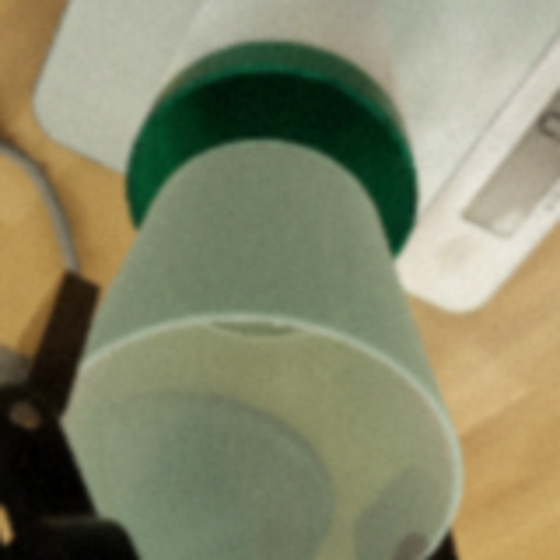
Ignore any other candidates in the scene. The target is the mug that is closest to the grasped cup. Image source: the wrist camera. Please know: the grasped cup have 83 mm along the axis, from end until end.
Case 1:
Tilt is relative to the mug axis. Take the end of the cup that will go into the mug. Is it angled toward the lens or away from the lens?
Away from the lens

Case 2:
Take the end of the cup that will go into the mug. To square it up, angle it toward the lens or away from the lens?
Toward the lens

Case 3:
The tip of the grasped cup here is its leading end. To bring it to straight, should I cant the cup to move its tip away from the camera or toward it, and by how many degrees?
Tip toward the camera, 3.2°

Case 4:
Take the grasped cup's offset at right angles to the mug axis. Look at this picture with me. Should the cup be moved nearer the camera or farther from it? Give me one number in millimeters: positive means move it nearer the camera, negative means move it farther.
+7 mm

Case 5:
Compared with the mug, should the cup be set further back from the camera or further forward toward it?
Further forward
